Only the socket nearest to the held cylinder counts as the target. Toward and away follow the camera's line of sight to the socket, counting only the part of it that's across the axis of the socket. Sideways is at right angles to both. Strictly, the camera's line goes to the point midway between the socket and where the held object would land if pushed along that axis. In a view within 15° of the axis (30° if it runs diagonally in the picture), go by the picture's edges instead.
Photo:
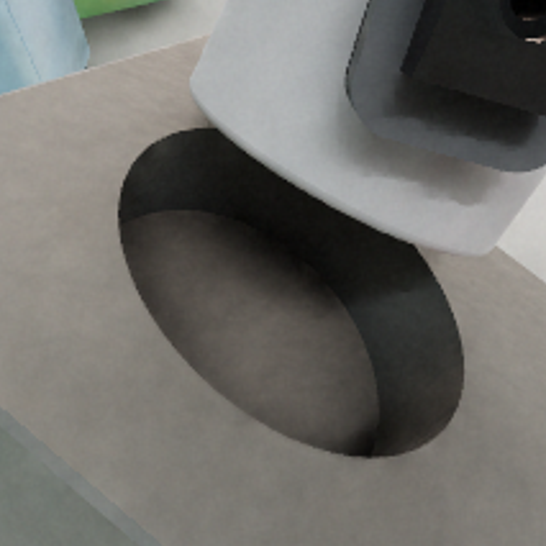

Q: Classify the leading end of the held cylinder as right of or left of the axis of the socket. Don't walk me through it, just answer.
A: Left

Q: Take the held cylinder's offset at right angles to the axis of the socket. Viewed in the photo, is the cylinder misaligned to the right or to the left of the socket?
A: Left

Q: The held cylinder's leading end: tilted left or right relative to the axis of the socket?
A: Right

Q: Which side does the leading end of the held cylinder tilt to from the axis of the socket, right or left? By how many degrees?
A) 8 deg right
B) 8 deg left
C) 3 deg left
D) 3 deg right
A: A

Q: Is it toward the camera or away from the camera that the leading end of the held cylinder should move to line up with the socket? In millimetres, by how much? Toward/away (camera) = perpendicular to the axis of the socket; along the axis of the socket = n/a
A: 12.9 mm toward

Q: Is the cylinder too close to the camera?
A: No.

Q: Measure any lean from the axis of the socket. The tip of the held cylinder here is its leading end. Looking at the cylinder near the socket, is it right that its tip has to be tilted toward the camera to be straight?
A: No

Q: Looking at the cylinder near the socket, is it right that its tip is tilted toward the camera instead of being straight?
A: Yes
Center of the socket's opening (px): (307, 256)
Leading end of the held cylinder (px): (337, 159)
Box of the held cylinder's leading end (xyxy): [186, 81, 487, 261]
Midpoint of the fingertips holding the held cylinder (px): (395, 73)
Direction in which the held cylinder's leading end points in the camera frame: [-0.45, 0.84, 0.30]
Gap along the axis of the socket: 9.9 mm
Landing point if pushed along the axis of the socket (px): (305, 200)
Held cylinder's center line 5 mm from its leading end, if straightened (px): (355, 137)
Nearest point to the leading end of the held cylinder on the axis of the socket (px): (343, 213)
